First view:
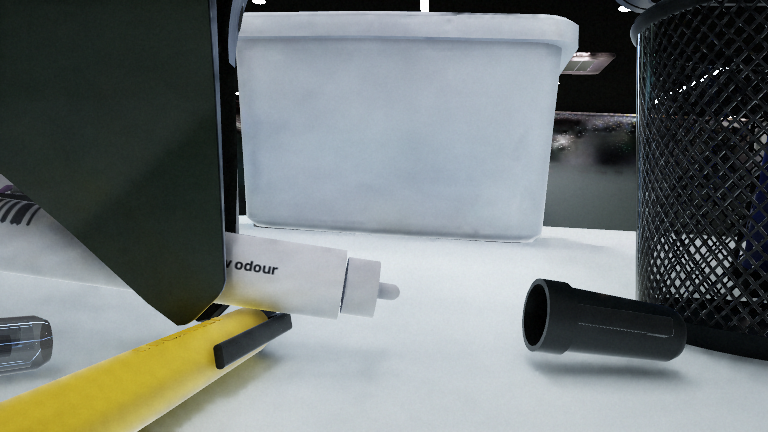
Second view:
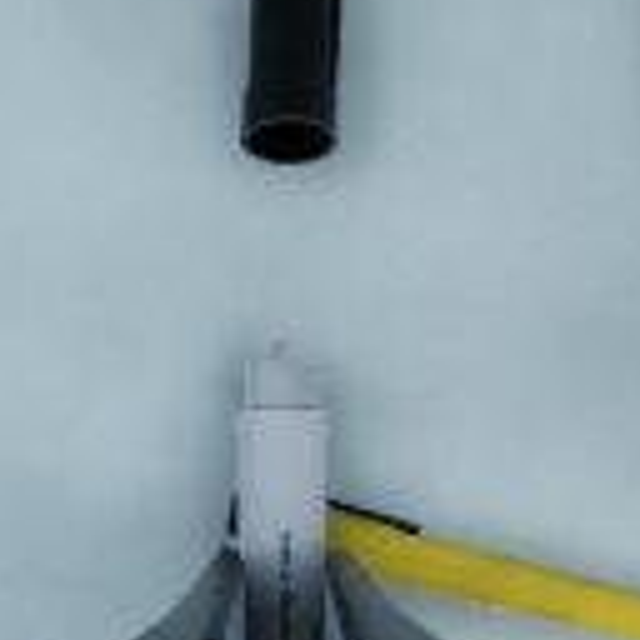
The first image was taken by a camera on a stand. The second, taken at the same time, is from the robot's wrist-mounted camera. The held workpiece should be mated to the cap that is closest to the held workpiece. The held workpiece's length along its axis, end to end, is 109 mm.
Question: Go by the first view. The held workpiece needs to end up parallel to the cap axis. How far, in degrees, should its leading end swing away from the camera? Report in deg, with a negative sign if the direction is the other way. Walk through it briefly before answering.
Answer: If it were straight, the held workpiece would be seen about 82° from end-on
It's seen about 82° from end-on
Its back end leans 82 - 82 = 0°
Final answer: 0
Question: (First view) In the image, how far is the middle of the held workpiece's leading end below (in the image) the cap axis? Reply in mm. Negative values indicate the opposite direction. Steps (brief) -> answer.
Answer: Leading end at (399, 293), cap at (535, 314)
Gap along the axis ≈ 31.2 mm
Pushed straight in, it lands at (534, 313)
Its miss has a component of 0.7 px up in the image
Scale that way ≈ 4.45 px/mm
Offset = 0.7 / 4.45 = 0.2 mm
Final answer: -0.2
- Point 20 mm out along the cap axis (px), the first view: (449, 301)
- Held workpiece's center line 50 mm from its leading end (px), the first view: (171, 259)
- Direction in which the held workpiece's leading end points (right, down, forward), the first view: [0.98, 0.16, 0.10]
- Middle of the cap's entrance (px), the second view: (289, 142)
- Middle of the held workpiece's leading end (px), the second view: (284, 336)
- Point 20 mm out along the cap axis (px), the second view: (288, 268)
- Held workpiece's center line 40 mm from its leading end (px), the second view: (284, 568)
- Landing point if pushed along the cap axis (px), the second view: (286, 141)
